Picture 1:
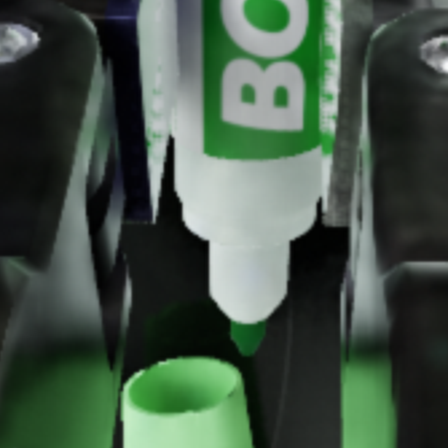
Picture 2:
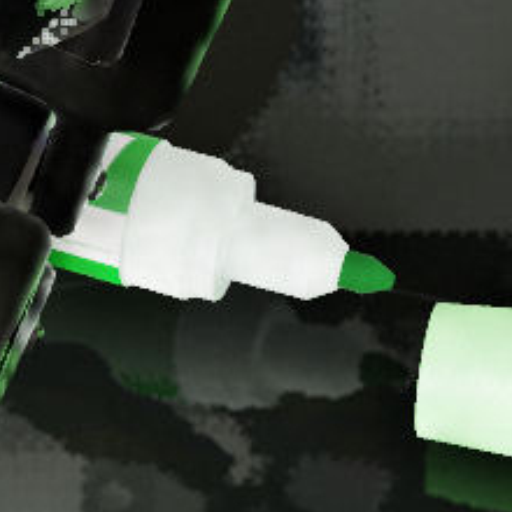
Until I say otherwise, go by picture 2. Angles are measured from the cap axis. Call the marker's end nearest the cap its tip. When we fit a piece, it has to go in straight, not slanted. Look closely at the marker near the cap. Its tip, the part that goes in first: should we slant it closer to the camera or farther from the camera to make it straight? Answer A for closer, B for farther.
A
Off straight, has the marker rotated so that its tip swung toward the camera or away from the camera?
Away from the camera
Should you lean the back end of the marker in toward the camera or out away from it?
away
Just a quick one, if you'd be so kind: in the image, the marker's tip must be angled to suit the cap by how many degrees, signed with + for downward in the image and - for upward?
-8°
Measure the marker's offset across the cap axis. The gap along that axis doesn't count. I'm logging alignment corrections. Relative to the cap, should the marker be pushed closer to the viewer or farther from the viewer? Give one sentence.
It should be pushed closer to the viewer.
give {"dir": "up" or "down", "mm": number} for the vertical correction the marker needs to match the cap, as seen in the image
{"dir": "down", "mm": 9.3}
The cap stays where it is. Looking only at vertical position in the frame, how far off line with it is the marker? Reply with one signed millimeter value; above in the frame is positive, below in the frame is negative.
+9.3 mm
